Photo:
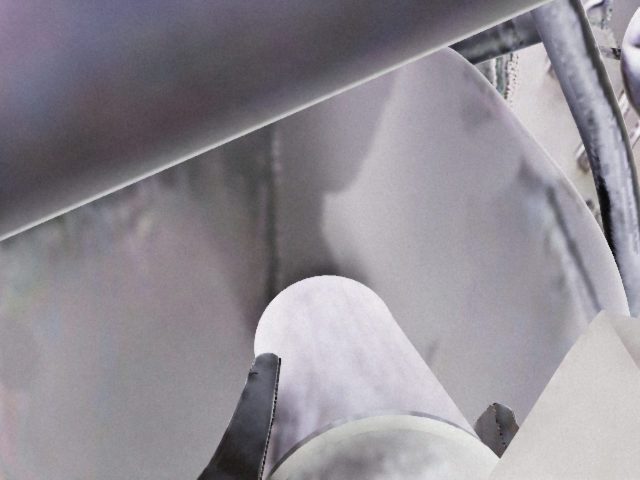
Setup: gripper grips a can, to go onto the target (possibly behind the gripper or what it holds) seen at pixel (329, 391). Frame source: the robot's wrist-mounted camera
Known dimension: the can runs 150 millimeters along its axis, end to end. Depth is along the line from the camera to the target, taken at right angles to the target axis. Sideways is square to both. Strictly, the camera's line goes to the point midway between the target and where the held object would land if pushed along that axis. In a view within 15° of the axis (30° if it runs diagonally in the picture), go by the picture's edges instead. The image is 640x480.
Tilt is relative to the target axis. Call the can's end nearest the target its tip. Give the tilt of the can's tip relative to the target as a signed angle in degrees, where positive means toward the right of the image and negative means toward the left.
+4°
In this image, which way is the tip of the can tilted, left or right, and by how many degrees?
Right, 4 degrees
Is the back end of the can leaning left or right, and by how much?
Left, 4°
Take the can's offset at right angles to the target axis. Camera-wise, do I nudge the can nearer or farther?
farther
